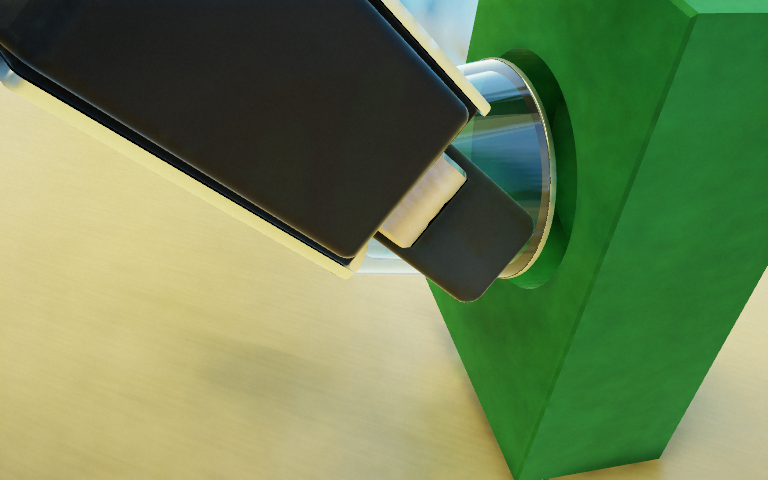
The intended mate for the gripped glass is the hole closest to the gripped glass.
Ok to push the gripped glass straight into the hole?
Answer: Not yet. Swing the gripped glass's back end 5.3° further from the camera, pivoting on its leading end. Then guide it straight in.

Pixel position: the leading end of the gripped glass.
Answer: [496, 169]

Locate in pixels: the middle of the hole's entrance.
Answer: [517, 170]

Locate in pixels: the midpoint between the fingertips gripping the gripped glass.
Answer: [450, 217]

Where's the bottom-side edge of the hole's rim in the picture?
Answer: [523, 288]

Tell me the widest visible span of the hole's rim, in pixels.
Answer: 241 px

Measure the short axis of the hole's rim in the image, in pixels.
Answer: 105 px

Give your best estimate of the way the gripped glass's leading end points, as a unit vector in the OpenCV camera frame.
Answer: [0.93, -0.11, 0.36]

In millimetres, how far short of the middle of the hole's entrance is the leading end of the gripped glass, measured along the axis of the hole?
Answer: 4.7 mm

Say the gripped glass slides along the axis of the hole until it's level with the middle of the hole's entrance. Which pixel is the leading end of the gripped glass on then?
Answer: [515, 168]

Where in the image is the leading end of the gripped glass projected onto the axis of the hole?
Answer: [497, 171]
